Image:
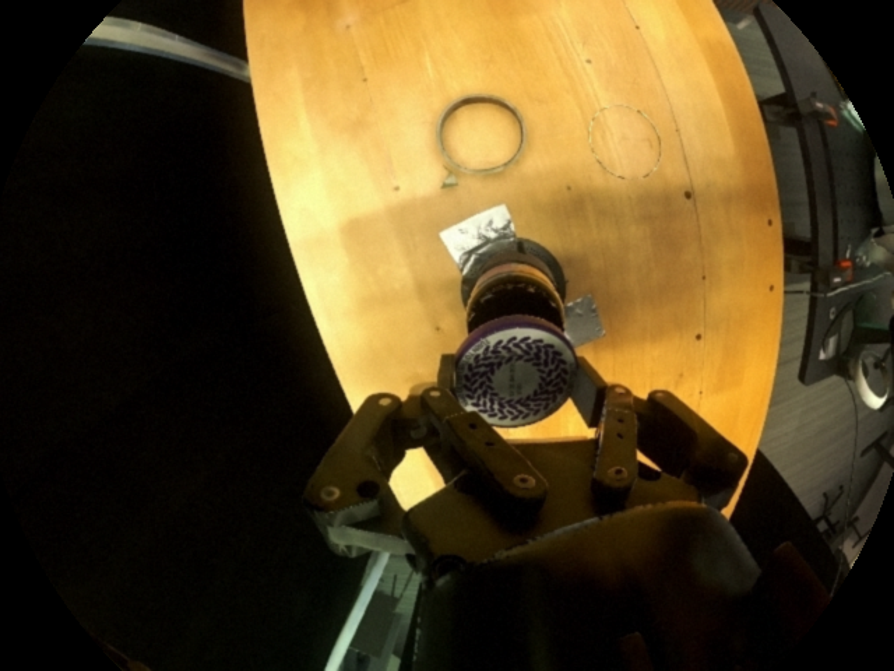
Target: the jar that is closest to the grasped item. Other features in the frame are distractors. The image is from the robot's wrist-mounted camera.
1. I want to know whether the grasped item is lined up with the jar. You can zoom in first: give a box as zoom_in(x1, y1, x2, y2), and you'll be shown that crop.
zoom_in(370, 230, 620, 480)
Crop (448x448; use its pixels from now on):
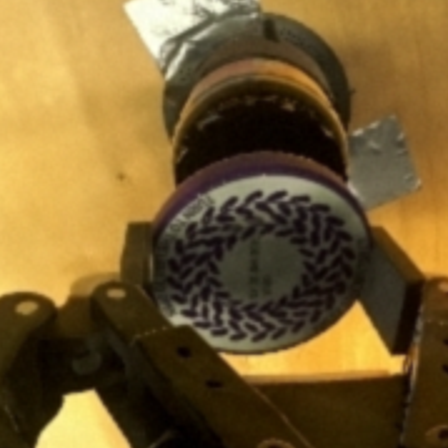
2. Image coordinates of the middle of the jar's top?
x=261, y=192
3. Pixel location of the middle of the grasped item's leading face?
x=257, y=253
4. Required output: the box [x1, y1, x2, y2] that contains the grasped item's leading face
[145, 151, 363, 334]
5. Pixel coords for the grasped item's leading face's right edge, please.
x=364, y=239
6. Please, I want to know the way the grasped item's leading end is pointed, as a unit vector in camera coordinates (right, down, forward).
[0.03, -0.49, 0.87]
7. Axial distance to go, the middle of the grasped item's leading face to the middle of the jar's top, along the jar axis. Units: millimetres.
31.3 mm
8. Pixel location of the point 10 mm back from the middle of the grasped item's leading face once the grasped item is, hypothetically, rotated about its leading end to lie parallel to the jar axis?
x=257, y=269
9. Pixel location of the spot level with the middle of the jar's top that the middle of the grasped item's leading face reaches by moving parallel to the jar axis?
x=256, y=211
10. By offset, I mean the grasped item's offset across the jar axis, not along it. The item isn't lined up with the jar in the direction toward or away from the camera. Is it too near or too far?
Too far
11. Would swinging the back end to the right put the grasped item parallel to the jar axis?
no
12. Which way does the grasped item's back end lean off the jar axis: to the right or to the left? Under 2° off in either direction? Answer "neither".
right
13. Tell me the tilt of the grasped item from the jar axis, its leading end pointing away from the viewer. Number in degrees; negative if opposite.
-9
